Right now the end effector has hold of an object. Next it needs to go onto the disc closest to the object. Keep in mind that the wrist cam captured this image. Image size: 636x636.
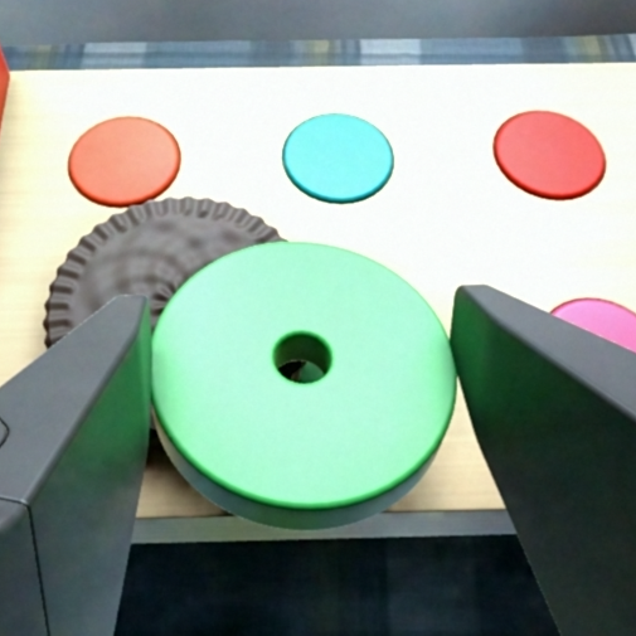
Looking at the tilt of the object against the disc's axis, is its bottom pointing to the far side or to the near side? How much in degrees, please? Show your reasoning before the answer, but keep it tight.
If it were straight, the object would be seen about 21° from end-on
It's seen about 31° from end-on
Its tail end leans 31 - 21 = 10° to the far side, so its bottom points to the near side
Final answer: near side, 10°
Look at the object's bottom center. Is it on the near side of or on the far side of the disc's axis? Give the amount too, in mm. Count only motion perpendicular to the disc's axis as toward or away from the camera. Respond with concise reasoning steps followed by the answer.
Bottom at (299, 385), disc at (178, 304)
Gap along the axis ≈ 8.4 mm
Pushed straight on, it lands at (296, 405)
Its miss has a component of 108.0 px to the near side
Scale that way ≈ 5.79 px/mm
Offset = 108.0 / 5.79 = 18.7 mm
Final answer: near side, 18.7 mm
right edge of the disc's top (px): (312, 296)
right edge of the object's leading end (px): (443, 378)
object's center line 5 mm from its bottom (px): (301, 367)
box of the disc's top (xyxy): [44, 194, 310, 436]
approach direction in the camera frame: [-0.01, 0.52, 0.85]
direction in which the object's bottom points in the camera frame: [-0.03, 0.66, 0.75]
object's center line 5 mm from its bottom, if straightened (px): (300, 373)
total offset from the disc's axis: 25.9 mm
